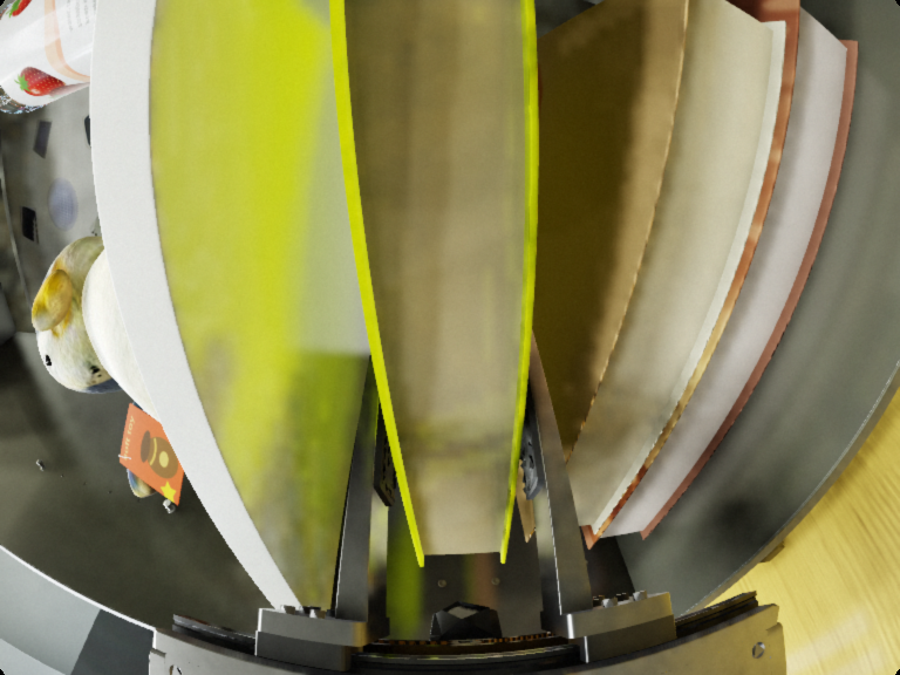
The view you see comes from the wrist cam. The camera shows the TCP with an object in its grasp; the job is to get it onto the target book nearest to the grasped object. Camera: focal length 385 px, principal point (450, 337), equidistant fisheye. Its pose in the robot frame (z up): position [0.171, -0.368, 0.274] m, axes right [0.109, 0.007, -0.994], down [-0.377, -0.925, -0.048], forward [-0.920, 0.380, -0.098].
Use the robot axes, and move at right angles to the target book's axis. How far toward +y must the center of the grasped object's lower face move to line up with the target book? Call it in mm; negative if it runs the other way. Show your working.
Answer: Move toward the bottom of the picture ≈ 0.8 mm, along [-0.59, -0.81, 0.00]
Move further from the camera ≈ 12.1 mm, along [-0.81, 0.59, 0.00]
y: 0.8 × -0.81 + 12.1 × 0.59 = 6.5 mm
Final answer: +6.5
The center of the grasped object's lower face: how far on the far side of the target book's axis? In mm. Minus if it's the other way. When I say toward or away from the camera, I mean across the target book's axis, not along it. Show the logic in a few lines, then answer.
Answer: Leading end at (493, 248), target book at (539, 255)
Gap along the axis ≈ 26.1 mm
Pushed straight on, it lands at (547, 254)
Its miss has a component of 8.0 px nearer to the camera
Scale that way ≈ 0.66 px/mm
Offset = 8.0 / 0.66 = 12.1 mm
Final answer: -12.1
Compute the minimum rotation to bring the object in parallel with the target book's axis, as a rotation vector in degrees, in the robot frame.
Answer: [-3, 8, 0]
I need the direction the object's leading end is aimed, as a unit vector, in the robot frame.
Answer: [0.14, 0.05, -0.99]
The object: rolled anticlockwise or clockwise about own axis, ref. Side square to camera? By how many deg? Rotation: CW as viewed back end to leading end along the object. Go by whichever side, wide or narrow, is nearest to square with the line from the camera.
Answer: 18° clockwise
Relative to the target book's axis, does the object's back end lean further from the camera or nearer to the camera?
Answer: Further
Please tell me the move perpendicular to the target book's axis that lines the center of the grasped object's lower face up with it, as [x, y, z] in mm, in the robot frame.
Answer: [-10.2, 6.4, 0.0]
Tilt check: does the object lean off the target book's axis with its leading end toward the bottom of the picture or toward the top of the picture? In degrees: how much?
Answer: 7° up
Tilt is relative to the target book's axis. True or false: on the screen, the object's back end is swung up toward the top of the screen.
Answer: False
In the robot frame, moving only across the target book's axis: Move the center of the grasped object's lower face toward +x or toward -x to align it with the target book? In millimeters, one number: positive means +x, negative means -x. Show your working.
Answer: Move toward the bottom of the picture ≈ 0.8 mm, along [-0.59, -0.81, 0.00]
Move further from the camera ≈ 12.1 mm, along [-0.81, 0.59, 0.00]
x: 0.8 × -0.59 + 12.1 × -0.81 = -10.3 mm
Final answer: -10.3
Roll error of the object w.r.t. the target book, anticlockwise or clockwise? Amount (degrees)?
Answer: 1° anticlockwise
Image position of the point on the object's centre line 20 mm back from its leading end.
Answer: (448, 250)
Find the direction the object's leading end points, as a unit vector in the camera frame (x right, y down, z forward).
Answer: [1.00, -0.05, -0.01]
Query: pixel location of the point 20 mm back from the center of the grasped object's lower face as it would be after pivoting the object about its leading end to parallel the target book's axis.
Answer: (449, 245)
